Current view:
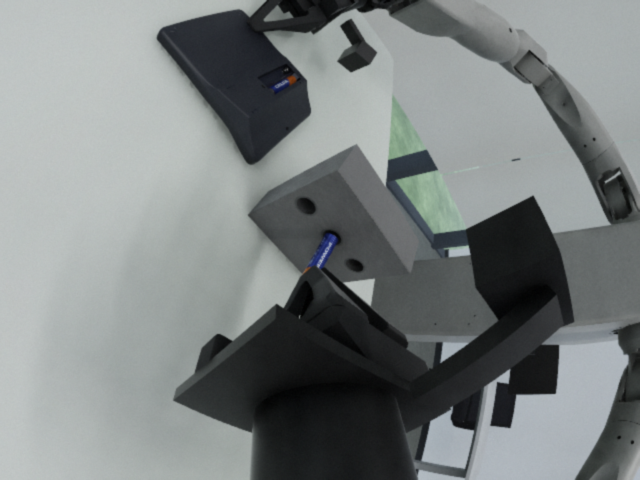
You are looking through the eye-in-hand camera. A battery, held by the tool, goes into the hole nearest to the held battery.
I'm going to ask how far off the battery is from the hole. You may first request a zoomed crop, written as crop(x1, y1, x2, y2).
crop(270, 190, 370, 290)
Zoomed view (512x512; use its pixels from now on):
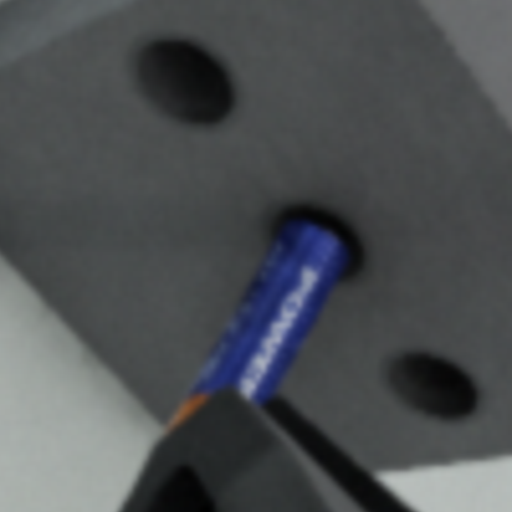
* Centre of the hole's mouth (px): (316, 243)
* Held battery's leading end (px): (319, 236)
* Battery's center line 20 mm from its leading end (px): (251, 357)
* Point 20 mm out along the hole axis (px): (260, 344)
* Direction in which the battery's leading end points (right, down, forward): [0.47, -0.83, 0.31]
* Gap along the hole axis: 3.1 mm
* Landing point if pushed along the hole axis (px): (327, 222)
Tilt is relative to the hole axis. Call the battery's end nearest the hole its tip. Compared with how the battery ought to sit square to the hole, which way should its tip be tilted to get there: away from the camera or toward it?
Away from the camera
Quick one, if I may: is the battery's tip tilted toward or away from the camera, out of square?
Toward
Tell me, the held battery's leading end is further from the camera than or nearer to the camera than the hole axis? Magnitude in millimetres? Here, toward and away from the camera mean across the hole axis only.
Nearer, 5.5 mm
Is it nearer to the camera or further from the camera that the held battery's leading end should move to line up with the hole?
Further
